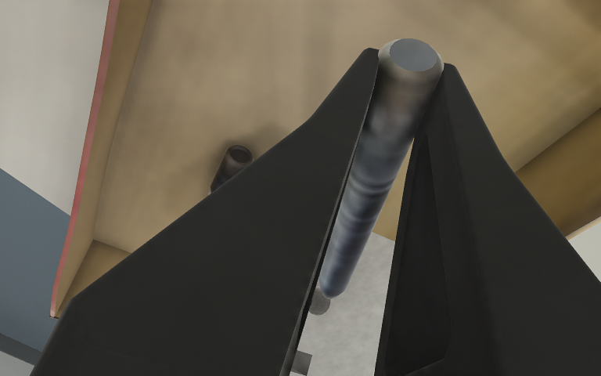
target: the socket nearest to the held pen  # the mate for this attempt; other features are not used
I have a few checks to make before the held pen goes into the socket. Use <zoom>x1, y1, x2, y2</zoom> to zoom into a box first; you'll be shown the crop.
<zoom>280, 220, 410, 350</zoom>
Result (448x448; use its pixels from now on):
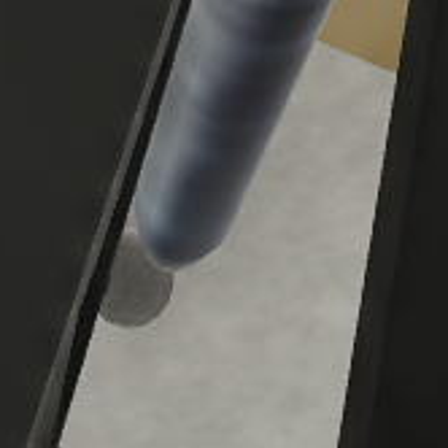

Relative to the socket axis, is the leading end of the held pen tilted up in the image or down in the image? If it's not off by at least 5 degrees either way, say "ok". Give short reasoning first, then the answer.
Leading end at (169, 250)
50 mm back along its center line: (217, 111)
If it were straight, that would be at (362, 262)
The difference has a component of 137.3 px up in the image
At about 9.14 px/mm, that's 137.3 / 9.14 = 15.0 mm
Its back end leans asin(15.0 / 50) = 17° that way, so its leading end points down in the image
Final answer: Down

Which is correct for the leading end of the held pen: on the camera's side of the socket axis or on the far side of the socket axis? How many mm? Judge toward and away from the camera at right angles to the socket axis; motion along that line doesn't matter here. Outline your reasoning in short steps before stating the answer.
Leading end at (169, 250), socket at (130, 277)
Gap along the axis ≈ 8.6 mm
Pushed straight in, it lands at (143, 248)
Its miss has a component of 11.6 px away from the camera
Scale that way ≈ 6.3 px/mm
Offset = 11.6 / 6.3 = 1.8 mm
Final answer: Far side, 1.8 mm

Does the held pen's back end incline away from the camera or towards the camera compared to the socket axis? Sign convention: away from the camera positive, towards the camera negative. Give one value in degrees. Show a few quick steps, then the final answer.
Leading end at (169, 250)
50 mm back along its center line: (217, 111)
If it were straight, that would be at (362, 262)
The difference has a component of 129.0 px towards the camera
At about 7.94 px/mm, that's 129.0 / 7.94 = 16.2 mm
Its back end leans asin(16.2 / 50) = 19° that way, so its leading end points away from the camera
Final answer: -19
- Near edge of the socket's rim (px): (84, 274)
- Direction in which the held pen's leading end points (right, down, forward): [-0.05, 0.52, 0.86]
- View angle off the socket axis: 24 degrees
